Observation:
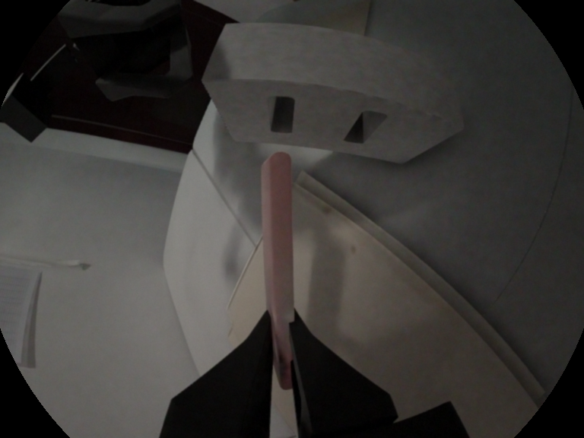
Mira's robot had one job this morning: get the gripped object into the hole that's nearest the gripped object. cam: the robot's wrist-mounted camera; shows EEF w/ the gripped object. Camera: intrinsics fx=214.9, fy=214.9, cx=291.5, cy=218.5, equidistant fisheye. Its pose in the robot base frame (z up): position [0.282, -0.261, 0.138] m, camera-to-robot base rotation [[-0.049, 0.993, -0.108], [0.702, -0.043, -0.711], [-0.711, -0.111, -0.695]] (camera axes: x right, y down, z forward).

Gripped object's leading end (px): (273, 156)
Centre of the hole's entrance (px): (281, 117)
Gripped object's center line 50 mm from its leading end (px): (276, 268)
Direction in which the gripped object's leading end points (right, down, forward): [-0.01, -0.99, -0.11]
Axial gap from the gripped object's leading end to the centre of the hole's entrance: 20 mm
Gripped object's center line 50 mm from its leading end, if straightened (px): (260, 273)
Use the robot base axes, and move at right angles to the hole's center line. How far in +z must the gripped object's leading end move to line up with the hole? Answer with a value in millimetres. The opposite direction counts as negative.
-1
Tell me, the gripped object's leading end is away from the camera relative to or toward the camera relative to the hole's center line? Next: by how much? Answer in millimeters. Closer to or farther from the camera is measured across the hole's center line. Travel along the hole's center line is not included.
0 mm
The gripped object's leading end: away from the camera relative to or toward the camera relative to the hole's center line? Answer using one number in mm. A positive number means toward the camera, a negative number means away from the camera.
0
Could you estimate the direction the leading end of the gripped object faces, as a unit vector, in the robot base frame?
[-0.97, 0.11, 0.20]
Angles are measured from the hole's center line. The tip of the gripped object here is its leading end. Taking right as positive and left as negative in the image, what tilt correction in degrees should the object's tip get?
7.7°
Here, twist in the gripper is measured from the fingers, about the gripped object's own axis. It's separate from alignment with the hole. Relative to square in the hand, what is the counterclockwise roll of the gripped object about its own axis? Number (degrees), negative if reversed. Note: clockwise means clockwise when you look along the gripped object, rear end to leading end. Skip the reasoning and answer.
-11.8
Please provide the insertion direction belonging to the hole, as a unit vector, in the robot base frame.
[-1.00, 0.08, 0.00]
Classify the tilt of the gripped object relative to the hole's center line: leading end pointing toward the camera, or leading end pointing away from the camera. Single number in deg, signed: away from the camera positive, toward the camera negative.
-8.8
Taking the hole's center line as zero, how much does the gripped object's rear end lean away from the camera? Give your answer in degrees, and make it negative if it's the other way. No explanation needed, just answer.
+8.8
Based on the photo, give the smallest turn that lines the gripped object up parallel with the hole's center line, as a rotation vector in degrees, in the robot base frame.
[-1, -11, 2]
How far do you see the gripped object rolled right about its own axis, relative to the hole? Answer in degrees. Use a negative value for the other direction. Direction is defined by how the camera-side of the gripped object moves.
+12.6
